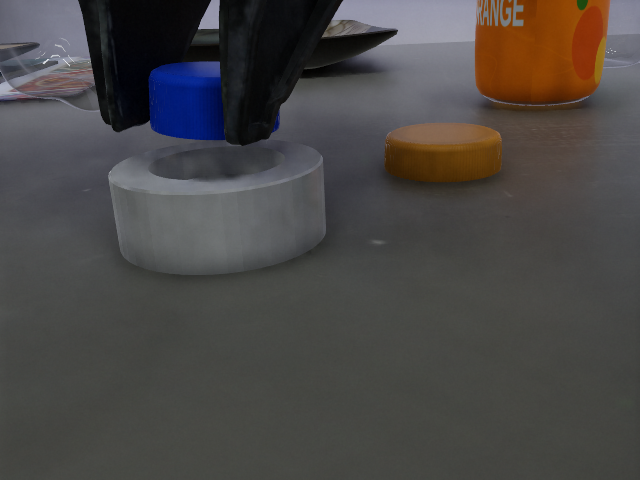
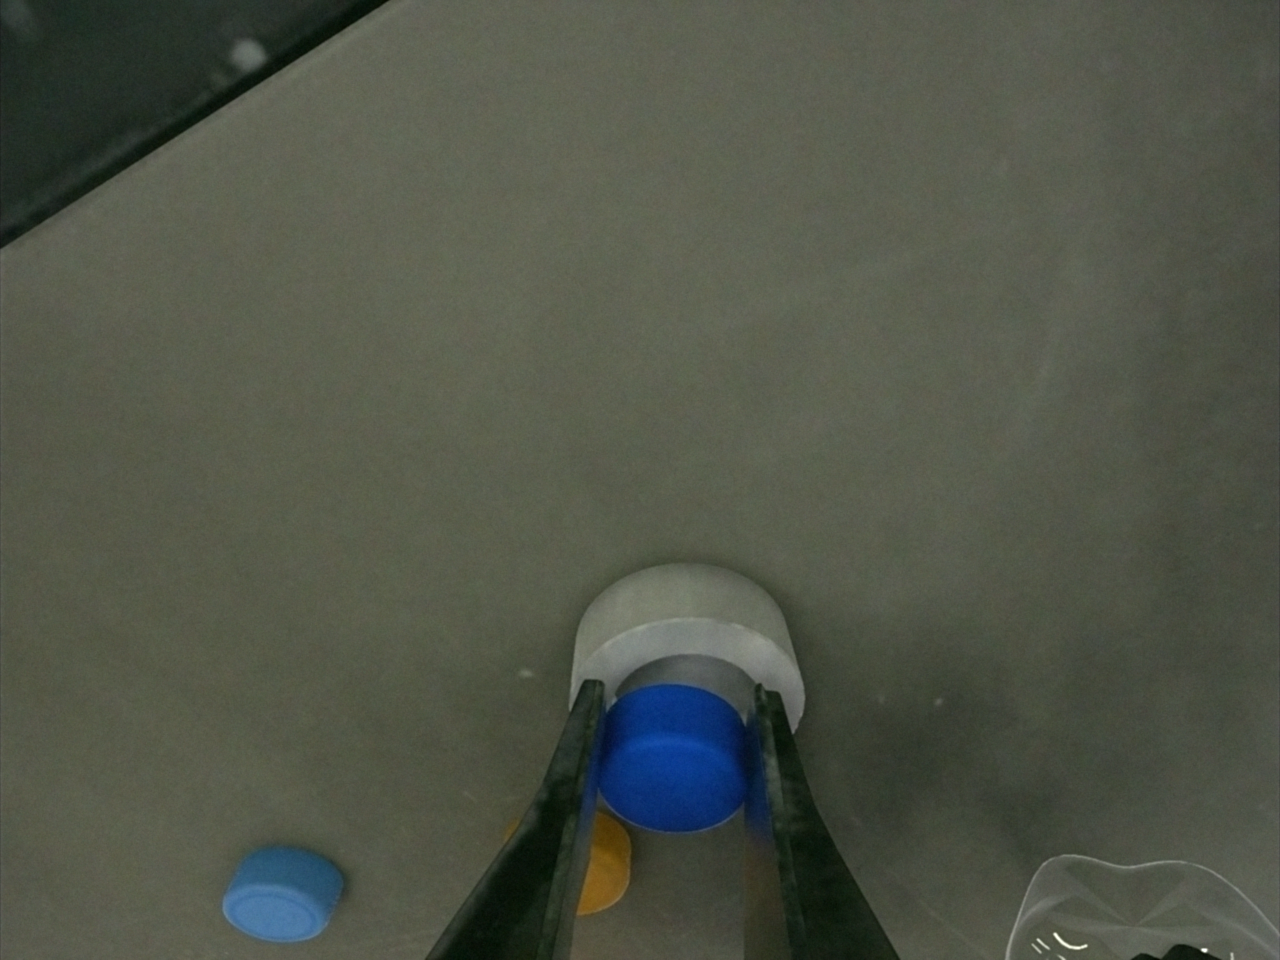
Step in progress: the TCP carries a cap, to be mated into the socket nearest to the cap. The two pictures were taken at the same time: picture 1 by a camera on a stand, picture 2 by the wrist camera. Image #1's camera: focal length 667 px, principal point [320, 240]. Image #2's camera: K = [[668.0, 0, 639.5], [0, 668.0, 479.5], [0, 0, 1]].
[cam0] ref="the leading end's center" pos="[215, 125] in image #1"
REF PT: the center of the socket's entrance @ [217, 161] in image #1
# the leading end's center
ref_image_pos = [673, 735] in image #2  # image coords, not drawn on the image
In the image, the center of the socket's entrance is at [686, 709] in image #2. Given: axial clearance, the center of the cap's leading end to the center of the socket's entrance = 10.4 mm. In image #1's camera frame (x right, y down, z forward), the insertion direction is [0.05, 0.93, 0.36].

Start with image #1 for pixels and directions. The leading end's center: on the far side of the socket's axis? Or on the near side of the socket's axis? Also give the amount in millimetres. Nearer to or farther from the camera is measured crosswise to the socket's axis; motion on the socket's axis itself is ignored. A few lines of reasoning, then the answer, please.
Image #1: leading end at [215, 125], socket at [217, 161]
Image #2: leading end at [673, 735], socket at [686, 709]
Let g be the gap along the axis, d the offset away from image #1's camera, and s the offset to the right in image #1
s ≈ 0.6 mm
In image #1 it looks 8.8 mm out along the axis: 0.97 g + 0.23 d = 8.8
In image #2 it looks -3.3 mm across the axis (right is positive): 0.52 d - 0.85 s = -3.3
Solving: g = 10.3 mm, d = -5.4 mm
Final answer: Near side, 5.4 mm

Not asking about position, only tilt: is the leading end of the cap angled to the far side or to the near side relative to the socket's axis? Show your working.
If it were straight, the cap would be seen about 79° from end-on
It's seen about 78° from end-on
Its back end leans 79 - 78 = 1° to the near side, so its leading end points to the far side
Final answer: Far side

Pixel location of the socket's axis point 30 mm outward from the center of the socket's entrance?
[204, 40]

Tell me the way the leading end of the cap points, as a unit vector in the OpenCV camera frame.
[-0.03, 0.93, 0.37]

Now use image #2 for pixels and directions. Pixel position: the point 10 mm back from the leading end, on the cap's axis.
[672, 776]

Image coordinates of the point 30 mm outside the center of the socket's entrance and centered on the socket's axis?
[696, 833]

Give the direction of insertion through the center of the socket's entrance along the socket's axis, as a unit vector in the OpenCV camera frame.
[0.00, -0.49, 0.87]

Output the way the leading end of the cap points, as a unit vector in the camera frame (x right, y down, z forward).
[0.07, -0.50, 0.86]

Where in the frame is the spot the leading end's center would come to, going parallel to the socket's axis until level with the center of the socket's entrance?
[671, 697]

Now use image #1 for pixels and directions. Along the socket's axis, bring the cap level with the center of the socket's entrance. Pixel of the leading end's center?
[220, 166]

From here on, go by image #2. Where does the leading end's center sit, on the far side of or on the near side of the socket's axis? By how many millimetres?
Near side, 4.2 mm

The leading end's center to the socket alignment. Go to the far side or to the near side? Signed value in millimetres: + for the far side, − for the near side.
+4.2
